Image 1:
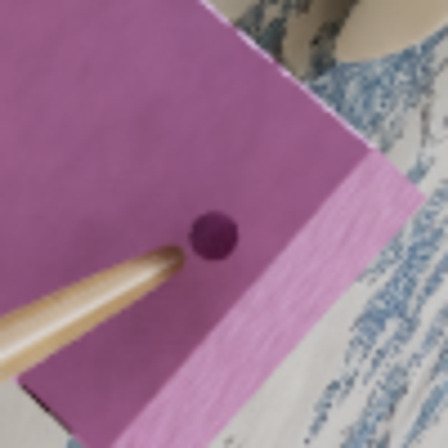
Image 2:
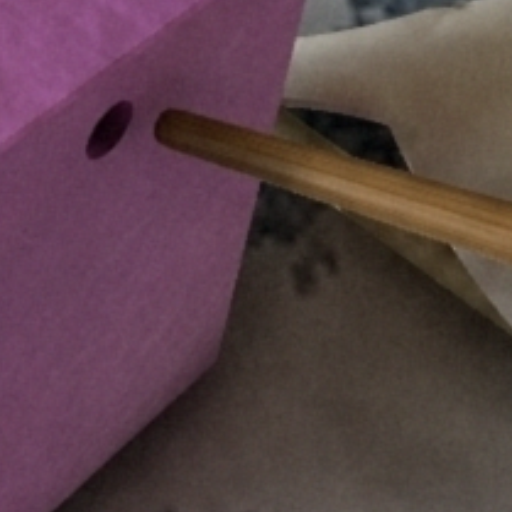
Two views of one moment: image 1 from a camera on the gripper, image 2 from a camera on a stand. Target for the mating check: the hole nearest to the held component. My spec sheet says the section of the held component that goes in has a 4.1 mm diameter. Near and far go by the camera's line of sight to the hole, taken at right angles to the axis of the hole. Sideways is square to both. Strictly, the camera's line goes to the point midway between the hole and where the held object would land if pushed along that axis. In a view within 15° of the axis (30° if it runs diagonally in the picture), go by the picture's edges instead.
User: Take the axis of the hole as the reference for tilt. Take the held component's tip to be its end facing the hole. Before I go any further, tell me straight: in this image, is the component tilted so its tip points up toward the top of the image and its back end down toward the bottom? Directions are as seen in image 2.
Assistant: No
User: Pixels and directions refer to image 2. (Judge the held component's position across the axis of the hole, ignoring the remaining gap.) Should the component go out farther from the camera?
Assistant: No
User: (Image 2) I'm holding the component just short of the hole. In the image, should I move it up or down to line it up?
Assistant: down
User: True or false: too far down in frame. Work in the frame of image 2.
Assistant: False
